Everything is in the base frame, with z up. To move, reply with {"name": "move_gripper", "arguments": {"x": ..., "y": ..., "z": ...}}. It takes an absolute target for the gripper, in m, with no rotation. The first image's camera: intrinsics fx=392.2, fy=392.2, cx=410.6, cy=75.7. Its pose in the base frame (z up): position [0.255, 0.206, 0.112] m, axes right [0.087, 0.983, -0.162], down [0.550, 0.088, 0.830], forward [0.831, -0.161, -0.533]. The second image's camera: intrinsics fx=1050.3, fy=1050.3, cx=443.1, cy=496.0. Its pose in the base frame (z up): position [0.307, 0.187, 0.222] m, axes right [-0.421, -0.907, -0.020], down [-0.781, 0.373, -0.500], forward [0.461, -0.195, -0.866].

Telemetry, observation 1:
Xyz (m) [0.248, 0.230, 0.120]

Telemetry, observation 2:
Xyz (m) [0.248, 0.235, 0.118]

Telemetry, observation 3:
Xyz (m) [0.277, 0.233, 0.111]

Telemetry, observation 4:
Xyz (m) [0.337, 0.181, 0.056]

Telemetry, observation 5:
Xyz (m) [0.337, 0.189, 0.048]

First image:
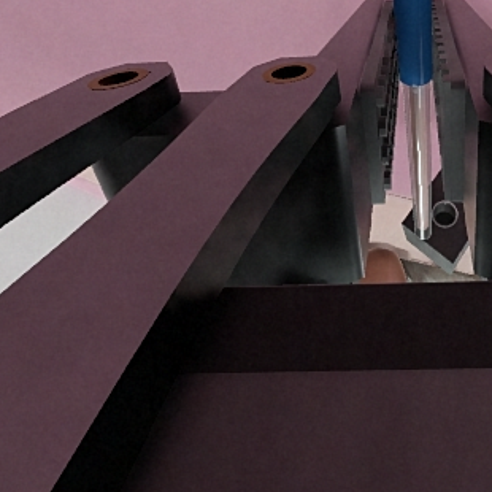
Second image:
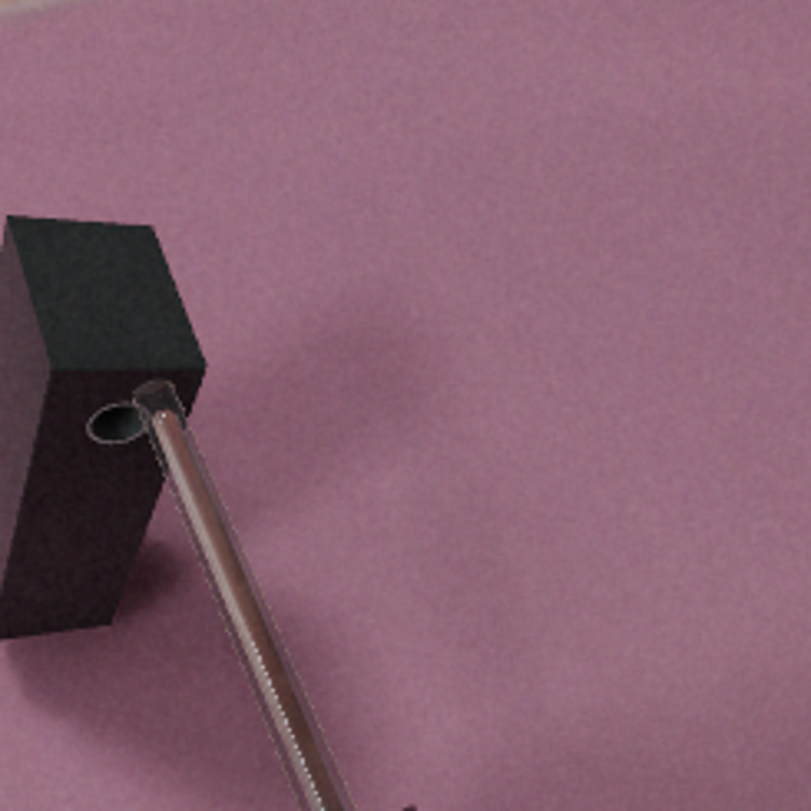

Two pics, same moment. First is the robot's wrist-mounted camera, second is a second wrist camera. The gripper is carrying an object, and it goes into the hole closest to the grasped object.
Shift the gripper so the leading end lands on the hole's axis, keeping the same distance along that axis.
{"name": "move_gripper", "arguments": {"x": 0.337, "y": 0.197, "z": 0.039}}

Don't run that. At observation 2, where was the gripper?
[0.248, 0.235, 0.118]
